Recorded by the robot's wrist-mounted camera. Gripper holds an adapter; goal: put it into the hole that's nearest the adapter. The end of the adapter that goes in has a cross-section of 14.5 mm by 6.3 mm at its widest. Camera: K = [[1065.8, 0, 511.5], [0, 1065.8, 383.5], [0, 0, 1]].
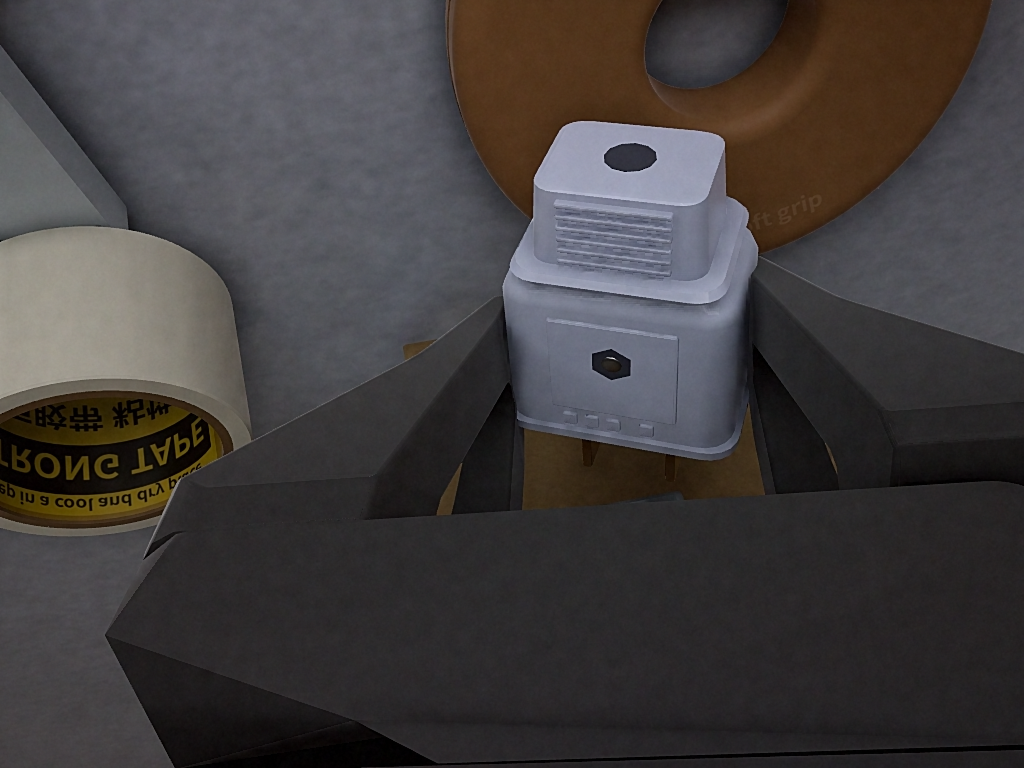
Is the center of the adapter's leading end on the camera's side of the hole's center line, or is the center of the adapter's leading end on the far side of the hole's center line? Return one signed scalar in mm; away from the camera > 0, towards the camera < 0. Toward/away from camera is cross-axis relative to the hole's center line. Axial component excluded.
3.2
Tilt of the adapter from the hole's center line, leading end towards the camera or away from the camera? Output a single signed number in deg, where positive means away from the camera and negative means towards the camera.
2
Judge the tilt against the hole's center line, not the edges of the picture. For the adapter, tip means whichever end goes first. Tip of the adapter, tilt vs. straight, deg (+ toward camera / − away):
-2°
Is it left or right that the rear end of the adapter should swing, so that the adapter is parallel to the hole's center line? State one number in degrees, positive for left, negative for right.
-1
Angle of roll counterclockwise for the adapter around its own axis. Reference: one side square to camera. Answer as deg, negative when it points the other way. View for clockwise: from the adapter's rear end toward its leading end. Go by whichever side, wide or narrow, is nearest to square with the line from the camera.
-14
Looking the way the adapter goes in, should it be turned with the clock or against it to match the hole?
Against it
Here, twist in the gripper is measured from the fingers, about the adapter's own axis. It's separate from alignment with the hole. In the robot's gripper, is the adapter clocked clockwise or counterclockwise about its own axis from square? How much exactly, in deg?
Clockwise, 16°
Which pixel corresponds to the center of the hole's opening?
[630, 524]
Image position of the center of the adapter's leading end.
[632, 460]
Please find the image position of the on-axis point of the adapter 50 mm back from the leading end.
[630, 189]
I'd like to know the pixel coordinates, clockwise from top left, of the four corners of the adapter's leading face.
[592, 438], [682, 454], [674, 483], [582, 466]
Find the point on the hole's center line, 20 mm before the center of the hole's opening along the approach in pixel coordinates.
[631, 437]
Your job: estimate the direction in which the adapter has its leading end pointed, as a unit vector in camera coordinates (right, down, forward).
[0.08, 0.72, 0.68]
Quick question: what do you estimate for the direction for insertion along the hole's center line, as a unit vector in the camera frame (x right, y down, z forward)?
[0.07, 0.74, 0.67]
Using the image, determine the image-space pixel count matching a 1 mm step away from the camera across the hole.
4.8
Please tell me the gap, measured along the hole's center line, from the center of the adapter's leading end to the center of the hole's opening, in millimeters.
11.6 mm
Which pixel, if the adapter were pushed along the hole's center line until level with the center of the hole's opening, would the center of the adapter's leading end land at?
[632, 510]
